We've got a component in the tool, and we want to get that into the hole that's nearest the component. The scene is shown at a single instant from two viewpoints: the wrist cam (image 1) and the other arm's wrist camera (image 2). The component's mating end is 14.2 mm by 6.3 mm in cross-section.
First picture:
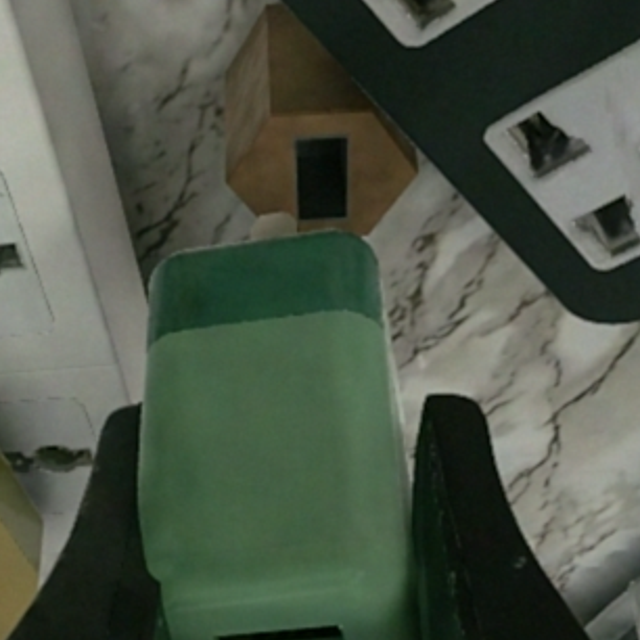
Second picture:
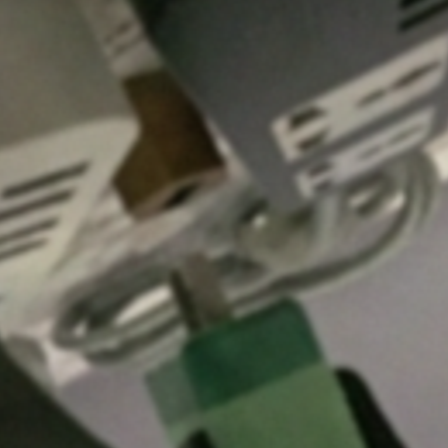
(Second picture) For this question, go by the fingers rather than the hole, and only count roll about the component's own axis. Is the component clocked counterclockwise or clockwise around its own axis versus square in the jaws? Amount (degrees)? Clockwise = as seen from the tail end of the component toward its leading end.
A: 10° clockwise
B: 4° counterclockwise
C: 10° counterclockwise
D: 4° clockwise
C
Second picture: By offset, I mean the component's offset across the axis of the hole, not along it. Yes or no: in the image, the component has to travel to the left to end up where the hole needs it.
No
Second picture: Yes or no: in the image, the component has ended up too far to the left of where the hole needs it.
Yes
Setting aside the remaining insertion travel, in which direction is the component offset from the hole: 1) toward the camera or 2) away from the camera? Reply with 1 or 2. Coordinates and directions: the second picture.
1
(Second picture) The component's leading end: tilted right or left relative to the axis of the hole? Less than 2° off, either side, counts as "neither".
neither
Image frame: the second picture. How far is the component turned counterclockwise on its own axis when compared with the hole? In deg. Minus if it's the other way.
8
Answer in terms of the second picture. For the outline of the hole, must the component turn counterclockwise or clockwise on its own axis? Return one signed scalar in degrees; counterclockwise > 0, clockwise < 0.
-8
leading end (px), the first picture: (282, 250)
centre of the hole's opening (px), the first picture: (322, 179)
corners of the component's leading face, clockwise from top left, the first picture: (253, 215), (293, 209), (310, 283), (272, 288)
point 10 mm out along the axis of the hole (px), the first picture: (325, 231)
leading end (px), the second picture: (182, 261)
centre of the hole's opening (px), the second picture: (180, 196)
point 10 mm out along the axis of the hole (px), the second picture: (200, 239)
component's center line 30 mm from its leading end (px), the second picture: (240, 396)
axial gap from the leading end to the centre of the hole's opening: 13 mm
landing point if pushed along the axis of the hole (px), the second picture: (156, 204)
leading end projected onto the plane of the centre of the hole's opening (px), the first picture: (280, 183)
